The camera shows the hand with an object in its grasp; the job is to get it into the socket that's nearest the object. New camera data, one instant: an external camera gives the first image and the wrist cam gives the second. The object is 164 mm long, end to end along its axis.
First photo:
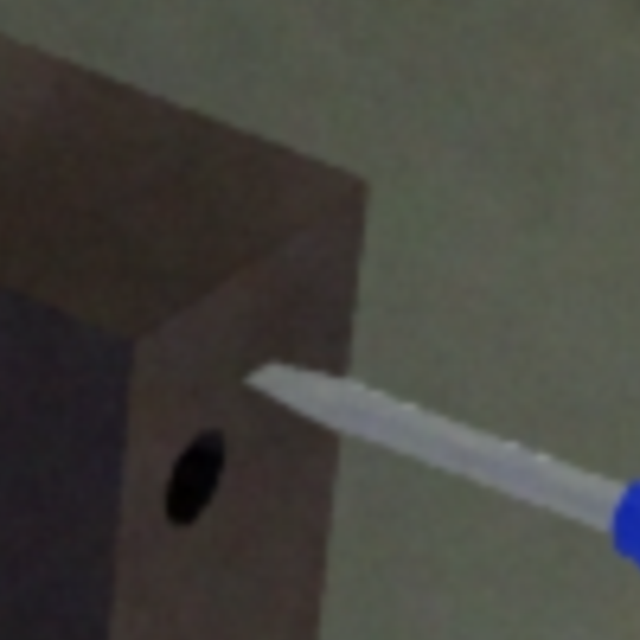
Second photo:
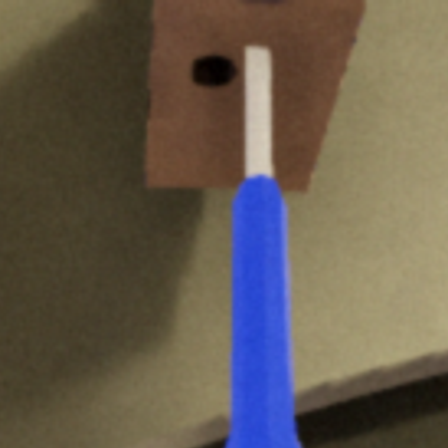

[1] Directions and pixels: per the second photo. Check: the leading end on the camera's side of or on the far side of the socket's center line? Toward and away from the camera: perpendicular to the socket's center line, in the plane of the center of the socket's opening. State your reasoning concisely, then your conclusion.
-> The second photo: leading end at [257, 47], socket at [212, 71]
The first photo: leading end at [257, 371], socket at [195, 479]
Let g be the gap along the axis, d the offset away from the second photo's camera, and s the offset to the right in the second photo
s ≈ 6.0 mm
In the second photo it looks -3.4 mm out along the axis: 0.69 g + 0.73 d - 0.02 s = -3.4
In the first photo it looks -7.7 mm across the axis (down is positive): 0.73 d - 0.69 s = -7.7
Solving: g = 0.4 mm, d = -4.9 mm
Answer: camera's side
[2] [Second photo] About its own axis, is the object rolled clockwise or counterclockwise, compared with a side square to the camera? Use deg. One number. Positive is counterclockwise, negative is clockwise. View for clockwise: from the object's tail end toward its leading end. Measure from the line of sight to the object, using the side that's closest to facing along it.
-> -8
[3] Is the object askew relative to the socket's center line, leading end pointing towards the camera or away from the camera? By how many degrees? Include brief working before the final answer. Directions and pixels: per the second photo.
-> Leading end at [257, 47]
50 mm back along its center line: [261, 346]
If it were straight, that would be at [266, 358]
The difference has a component of 11.3 px towards the camera
At about 4.44 px/mm, that's 11.3 / 4.44 = 2.5 mm
Its tail end leans asin(2.5 / 50) = 3° that way, so its leading end points away from the camera
Answer: 3° away
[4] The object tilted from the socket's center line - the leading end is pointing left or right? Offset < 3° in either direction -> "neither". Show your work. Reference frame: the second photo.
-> Leading end at [257, 47]
50 mm back along its center line: [261, 346]
If it were straight, that would be at [266, 358]
The difference has a component of 5.0 px left
At about 9.53 px/mm, that's 5.0 / 9.53 = 0.5 mm
Its tail end leans asin(0.5 / 50) = 1° that way, so its leading end points right
Answer: neither
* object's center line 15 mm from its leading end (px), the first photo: [459, 448]
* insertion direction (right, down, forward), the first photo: [-0.85, -0.36, 0.38]
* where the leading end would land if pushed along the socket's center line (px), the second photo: [257, 45]
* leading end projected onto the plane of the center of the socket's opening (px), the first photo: [251, 369]
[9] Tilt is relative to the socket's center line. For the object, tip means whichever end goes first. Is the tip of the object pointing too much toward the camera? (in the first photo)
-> No
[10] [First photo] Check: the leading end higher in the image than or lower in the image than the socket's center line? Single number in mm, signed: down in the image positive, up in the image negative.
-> -7.7
